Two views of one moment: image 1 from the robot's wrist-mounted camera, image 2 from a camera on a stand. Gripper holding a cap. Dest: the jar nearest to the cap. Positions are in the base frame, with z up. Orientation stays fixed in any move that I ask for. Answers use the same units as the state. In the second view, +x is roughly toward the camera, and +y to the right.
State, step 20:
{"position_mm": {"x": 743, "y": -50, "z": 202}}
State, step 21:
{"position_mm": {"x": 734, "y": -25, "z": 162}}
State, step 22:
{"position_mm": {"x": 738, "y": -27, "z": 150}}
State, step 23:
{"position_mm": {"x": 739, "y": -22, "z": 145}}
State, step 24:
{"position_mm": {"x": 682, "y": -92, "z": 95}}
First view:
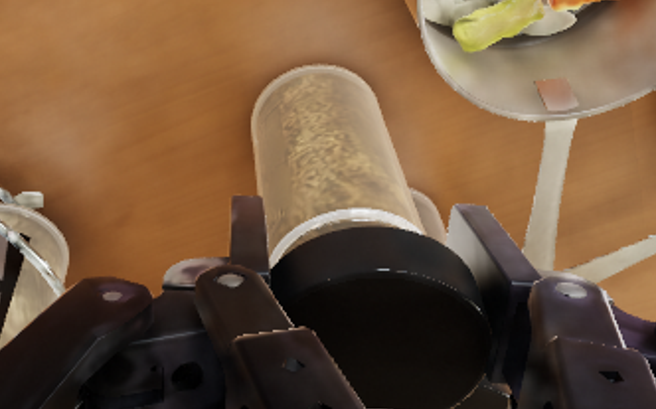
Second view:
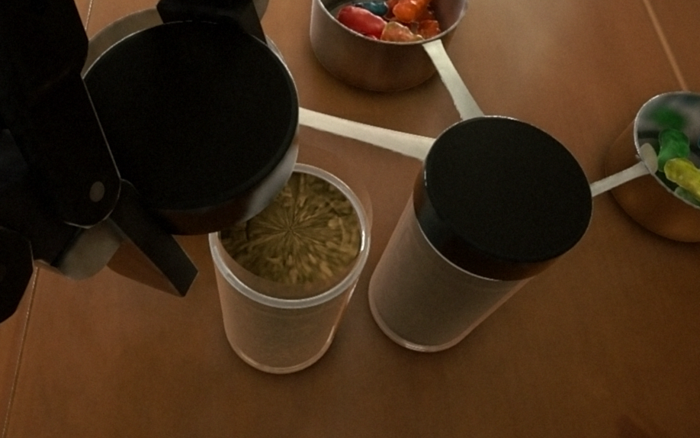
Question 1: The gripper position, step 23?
{"x": 739, "y": -22, "z": 145}
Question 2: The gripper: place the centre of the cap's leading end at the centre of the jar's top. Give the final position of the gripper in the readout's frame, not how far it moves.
{"x": 686, "y": -70, "z": 63}
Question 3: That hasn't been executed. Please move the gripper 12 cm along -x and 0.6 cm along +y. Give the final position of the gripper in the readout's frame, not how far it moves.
{"x": 562, "y": -86, "z": 95}
